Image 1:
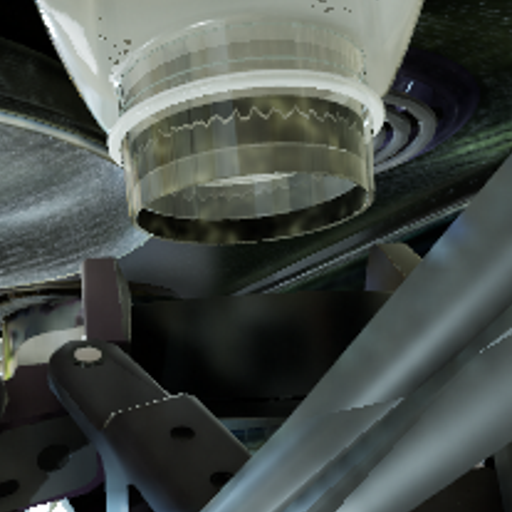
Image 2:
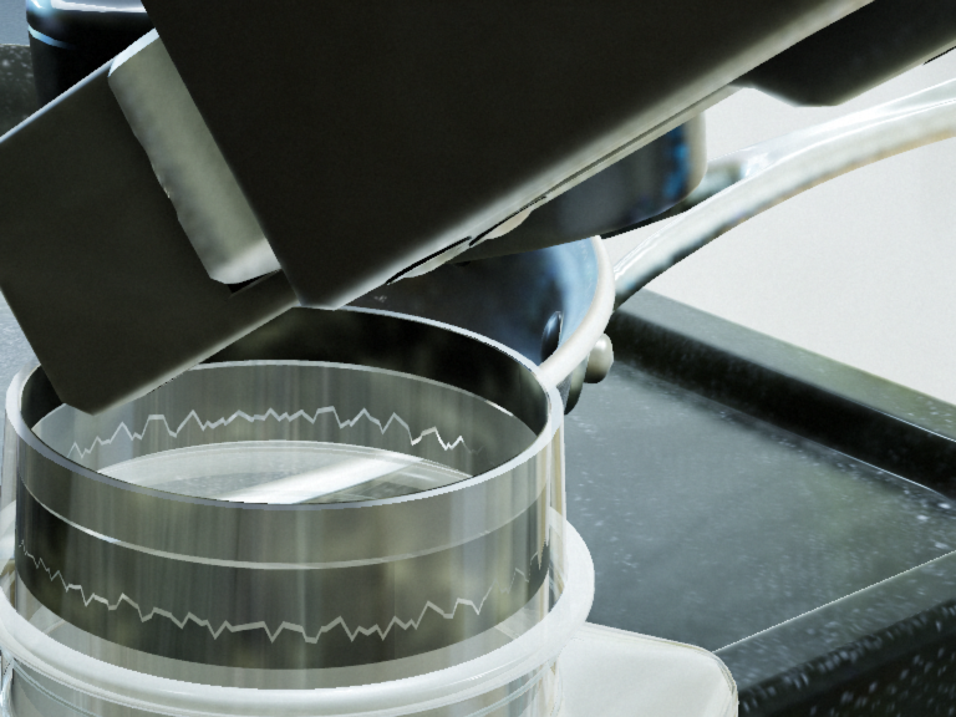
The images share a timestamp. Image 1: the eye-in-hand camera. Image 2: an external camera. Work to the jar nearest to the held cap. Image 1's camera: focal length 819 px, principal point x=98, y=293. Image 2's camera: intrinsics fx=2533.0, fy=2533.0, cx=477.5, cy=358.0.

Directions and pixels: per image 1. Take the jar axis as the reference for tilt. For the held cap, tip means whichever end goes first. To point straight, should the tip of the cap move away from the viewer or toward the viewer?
away

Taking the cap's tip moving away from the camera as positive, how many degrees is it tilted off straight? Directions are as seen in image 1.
-7°

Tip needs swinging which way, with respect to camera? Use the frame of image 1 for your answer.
Away from the camera.

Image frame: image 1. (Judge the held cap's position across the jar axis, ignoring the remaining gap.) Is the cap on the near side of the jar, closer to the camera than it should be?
Yes

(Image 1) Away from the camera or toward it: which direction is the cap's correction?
Away from the camera.

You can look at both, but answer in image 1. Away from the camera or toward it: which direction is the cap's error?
Toward the camera.

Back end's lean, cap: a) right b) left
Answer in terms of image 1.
b
